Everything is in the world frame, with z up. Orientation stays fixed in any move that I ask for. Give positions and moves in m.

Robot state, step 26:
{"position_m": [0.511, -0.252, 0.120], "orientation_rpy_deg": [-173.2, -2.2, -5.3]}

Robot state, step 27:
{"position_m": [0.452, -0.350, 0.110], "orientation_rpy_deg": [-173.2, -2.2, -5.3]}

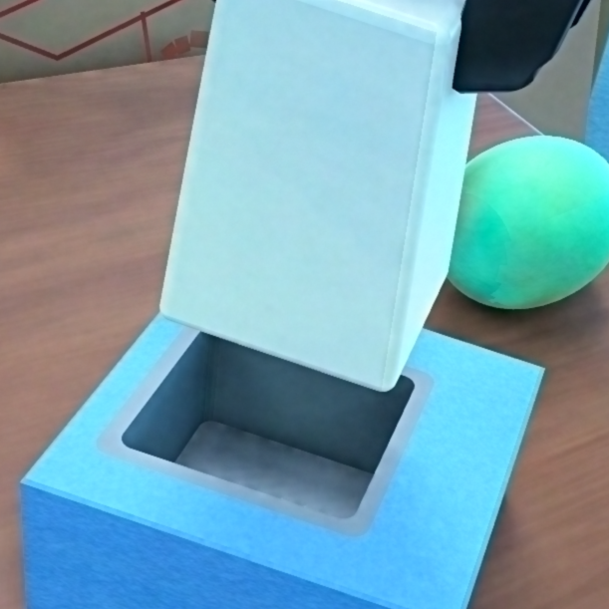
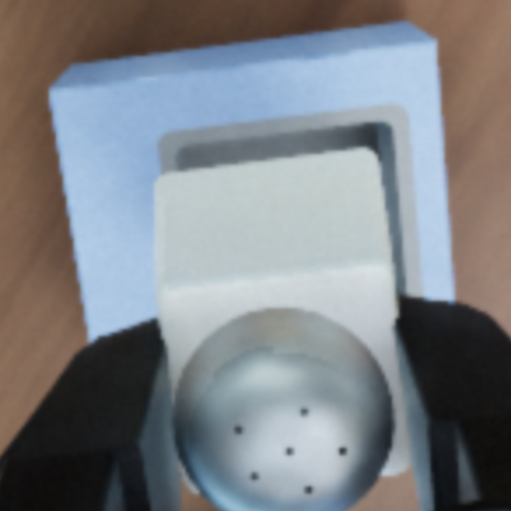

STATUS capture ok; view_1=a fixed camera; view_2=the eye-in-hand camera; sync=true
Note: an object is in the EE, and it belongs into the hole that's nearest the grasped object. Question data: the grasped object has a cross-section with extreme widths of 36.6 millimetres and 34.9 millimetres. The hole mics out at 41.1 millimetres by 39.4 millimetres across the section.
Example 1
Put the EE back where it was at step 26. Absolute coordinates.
[0.511, -0.252, 0.120]

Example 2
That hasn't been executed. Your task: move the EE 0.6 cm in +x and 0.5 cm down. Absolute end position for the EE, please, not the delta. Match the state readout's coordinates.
[0.458, -0.350, 0.105]
